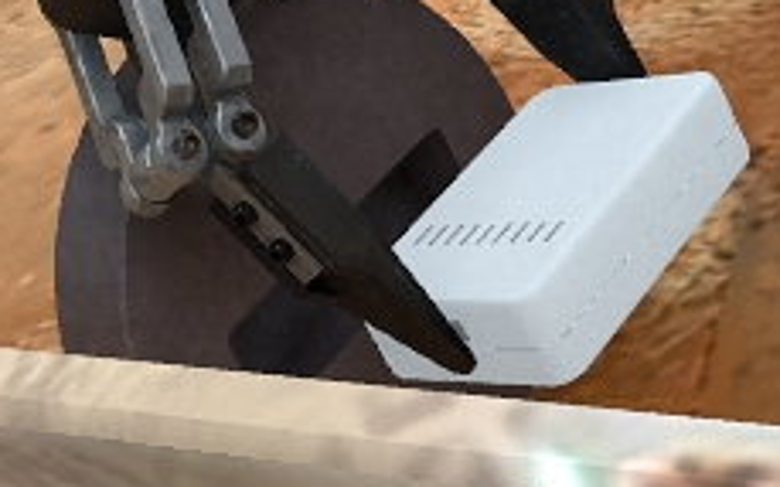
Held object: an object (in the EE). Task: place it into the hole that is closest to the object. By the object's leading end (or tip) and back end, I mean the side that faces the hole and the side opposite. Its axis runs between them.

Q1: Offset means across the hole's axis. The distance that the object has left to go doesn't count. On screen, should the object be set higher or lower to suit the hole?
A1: lower

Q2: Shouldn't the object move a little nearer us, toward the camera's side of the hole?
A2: Yes

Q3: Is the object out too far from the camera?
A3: Yes
